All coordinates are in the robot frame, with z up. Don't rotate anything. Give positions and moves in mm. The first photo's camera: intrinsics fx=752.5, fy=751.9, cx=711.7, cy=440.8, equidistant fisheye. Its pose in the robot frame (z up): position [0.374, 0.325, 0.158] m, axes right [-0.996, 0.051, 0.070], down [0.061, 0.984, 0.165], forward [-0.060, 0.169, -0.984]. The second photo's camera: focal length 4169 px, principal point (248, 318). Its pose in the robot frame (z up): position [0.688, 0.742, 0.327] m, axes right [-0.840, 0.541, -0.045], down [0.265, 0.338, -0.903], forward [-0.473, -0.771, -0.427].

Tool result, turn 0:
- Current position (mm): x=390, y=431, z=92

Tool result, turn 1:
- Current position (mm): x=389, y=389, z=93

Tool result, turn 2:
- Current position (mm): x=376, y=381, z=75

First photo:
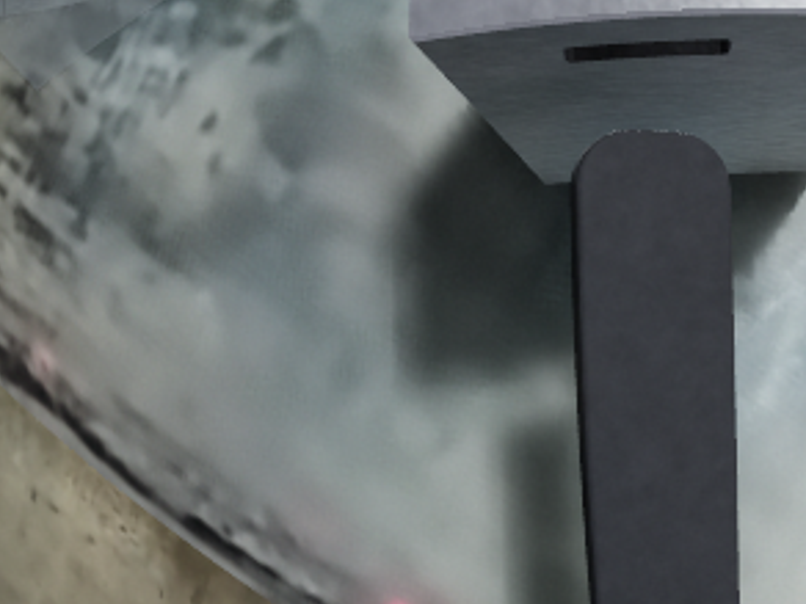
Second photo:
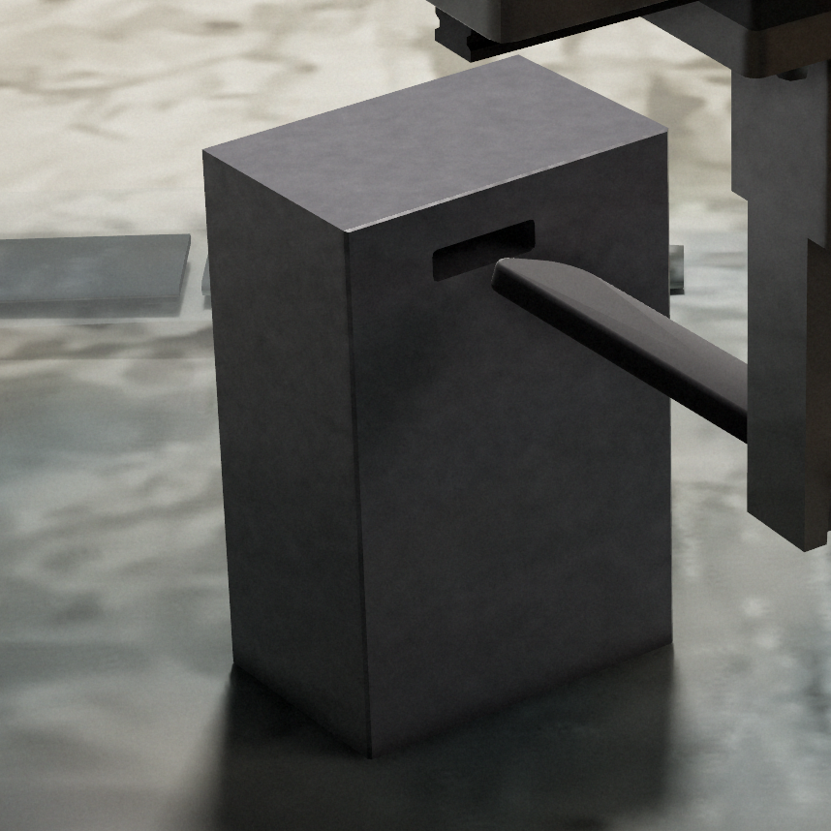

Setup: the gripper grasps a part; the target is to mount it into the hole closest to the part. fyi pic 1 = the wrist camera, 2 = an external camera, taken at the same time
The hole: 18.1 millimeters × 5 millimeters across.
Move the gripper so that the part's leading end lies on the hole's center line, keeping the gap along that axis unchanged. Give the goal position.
x=376, y=381, z=75
